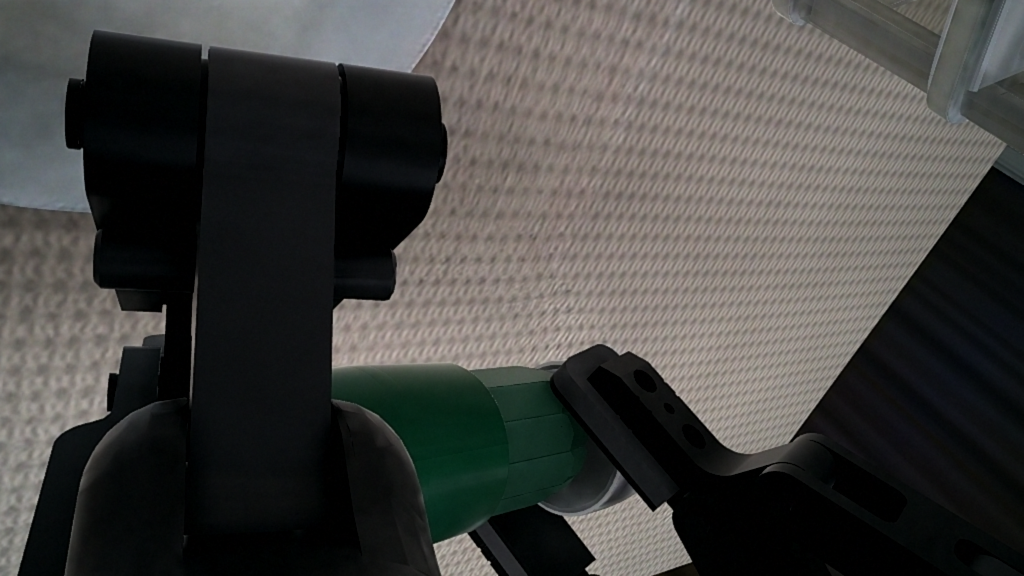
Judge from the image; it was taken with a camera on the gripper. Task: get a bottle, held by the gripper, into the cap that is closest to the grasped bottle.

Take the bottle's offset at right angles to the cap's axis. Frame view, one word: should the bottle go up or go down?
down
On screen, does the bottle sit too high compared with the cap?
Yes
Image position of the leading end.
(541, 430)
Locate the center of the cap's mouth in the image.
(560, 438)
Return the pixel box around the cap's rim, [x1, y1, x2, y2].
[509, 369, 616, 508]
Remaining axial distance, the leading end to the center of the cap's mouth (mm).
6.5 mm
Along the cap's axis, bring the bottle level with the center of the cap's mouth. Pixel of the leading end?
(558, 427)
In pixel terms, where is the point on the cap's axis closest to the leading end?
(543, 441)
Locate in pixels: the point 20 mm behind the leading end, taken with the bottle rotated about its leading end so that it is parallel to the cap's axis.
(483, 441)
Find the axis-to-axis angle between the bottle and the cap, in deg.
0
